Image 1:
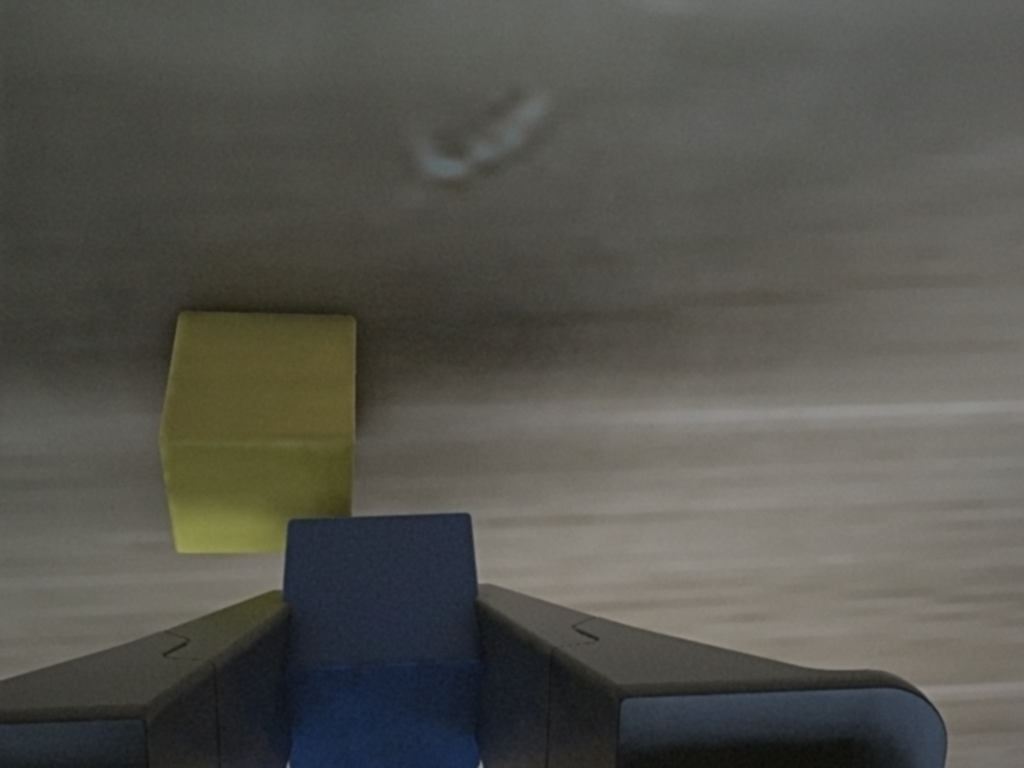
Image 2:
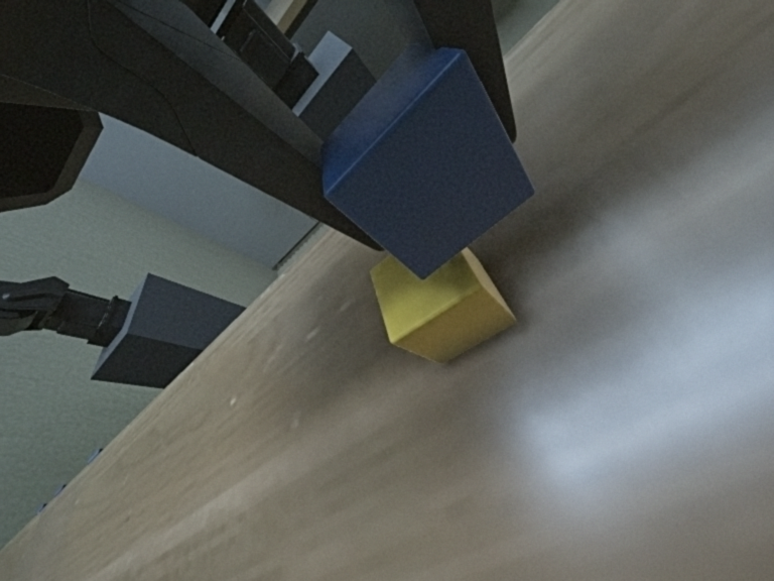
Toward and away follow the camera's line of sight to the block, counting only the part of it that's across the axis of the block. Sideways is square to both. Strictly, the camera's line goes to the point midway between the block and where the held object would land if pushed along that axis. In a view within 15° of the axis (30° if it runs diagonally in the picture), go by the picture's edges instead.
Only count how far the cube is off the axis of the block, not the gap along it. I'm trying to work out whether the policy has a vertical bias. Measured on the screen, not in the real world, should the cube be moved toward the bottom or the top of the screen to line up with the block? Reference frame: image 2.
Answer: Bottom

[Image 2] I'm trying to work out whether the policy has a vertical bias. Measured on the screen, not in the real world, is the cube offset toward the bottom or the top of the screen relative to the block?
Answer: Top

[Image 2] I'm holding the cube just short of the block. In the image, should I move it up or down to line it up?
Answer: down

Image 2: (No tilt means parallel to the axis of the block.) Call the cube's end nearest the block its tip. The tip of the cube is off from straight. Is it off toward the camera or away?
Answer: toward

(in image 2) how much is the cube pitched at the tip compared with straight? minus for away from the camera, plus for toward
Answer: +8°

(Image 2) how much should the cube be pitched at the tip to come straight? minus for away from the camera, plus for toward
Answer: -8°

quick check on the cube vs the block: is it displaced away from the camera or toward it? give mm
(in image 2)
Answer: toward the camera, 5.8 mm

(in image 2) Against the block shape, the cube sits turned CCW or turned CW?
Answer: CCW

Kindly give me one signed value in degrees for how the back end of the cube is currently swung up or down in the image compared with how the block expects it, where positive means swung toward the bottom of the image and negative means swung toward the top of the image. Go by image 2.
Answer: -2°
